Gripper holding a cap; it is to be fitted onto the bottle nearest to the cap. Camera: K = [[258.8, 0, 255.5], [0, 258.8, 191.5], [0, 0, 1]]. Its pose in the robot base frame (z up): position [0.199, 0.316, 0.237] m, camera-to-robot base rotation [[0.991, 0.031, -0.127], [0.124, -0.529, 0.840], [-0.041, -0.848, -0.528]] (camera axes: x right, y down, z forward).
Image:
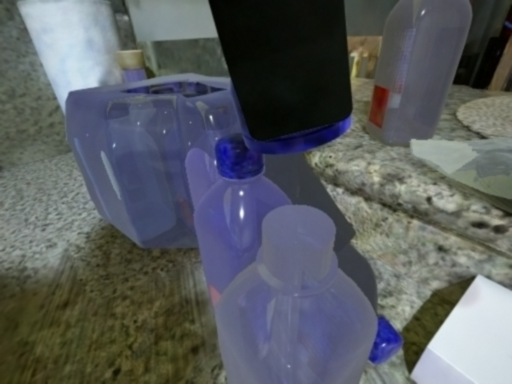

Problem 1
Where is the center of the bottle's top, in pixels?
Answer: (298, 225)
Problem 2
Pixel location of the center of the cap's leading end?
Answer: (295, 129)
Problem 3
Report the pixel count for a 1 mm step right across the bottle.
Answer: 2.8
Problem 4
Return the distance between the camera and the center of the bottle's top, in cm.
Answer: 9.4 cm
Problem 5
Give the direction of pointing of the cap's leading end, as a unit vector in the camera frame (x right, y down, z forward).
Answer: [0.26, 0.81, 0.52]
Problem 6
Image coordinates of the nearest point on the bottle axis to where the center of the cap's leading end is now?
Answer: (303, 130)
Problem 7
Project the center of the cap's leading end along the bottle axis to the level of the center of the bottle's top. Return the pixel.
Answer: (292, 222)
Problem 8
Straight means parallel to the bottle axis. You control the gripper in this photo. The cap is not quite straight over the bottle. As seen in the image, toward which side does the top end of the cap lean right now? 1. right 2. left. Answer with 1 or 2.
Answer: 2
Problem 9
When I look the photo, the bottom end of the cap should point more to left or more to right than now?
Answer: left
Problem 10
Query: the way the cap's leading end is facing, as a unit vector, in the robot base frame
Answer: [0.21, 0.04, -0.98]
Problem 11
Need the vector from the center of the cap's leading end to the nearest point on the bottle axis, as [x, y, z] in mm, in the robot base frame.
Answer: [2.1, -1.3, 0.0]
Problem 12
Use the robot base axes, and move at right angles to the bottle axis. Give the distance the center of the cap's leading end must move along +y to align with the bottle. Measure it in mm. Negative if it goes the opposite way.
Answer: -1
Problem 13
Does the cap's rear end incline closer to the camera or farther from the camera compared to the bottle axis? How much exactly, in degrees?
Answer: closer, 3°
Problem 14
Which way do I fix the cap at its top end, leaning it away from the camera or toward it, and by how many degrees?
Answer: Away from the camera, 3°
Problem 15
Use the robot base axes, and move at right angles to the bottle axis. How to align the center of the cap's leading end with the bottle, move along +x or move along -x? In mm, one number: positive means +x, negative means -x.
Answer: 2
